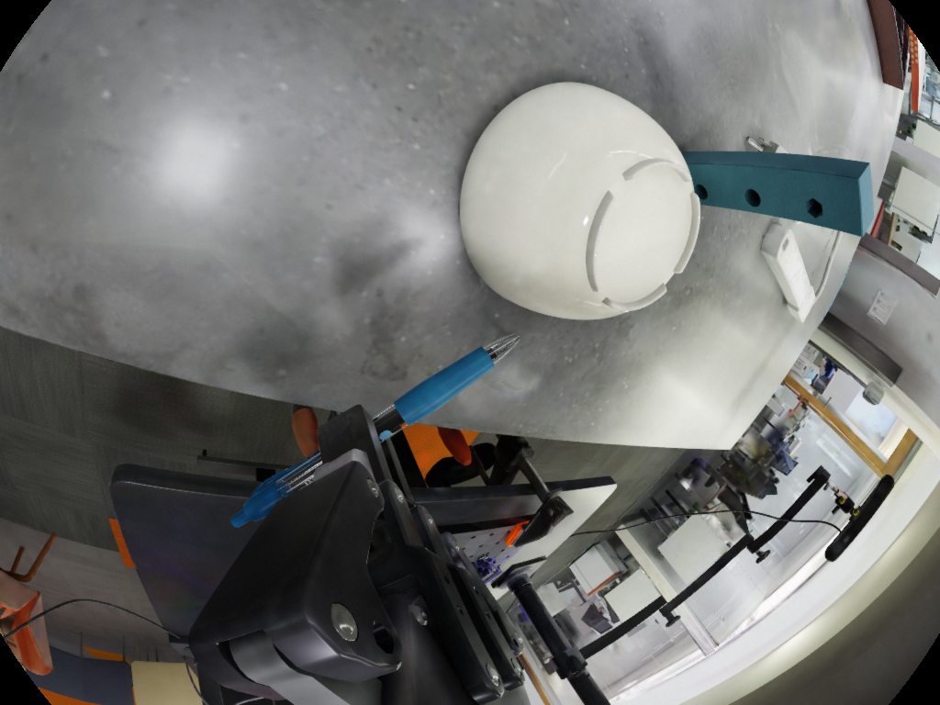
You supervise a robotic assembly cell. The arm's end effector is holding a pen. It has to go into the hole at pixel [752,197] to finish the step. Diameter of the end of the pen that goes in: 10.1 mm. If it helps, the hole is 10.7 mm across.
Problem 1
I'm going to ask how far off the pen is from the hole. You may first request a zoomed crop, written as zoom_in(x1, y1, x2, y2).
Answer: zoom_in(350, 40, 810, 500)
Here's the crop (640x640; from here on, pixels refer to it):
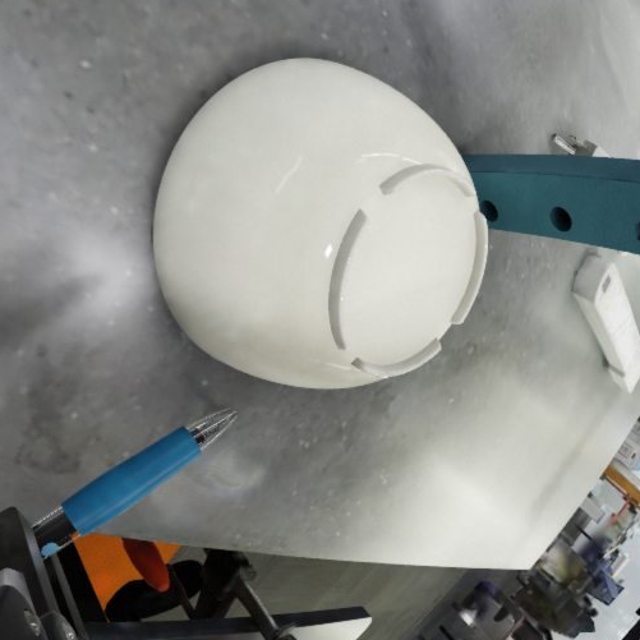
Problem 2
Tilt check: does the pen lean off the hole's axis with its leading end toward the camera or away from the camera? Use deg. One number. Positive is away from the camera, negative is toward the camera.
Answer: +8
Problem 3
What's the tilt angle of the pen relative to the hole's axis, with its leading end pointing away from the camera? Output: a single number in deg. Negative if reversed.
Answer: +8
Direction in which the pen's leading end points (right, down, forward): [0.83, -0.54, 0.15]
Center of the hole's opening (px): [560, 219]
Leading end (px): [233, 412]
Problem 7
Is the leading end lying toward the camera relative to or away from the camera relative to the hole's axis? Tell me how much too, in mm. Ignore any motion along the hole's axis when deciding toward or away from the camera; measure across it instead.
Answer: Toward, 2 mm
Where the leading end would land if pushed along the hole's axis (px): [542, 187]
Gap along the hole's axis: 153 mm
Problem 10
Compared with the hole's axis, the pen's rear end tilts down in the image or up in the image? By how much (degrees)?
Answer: Up, 1°
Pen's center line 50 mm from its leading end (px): [84, 511]
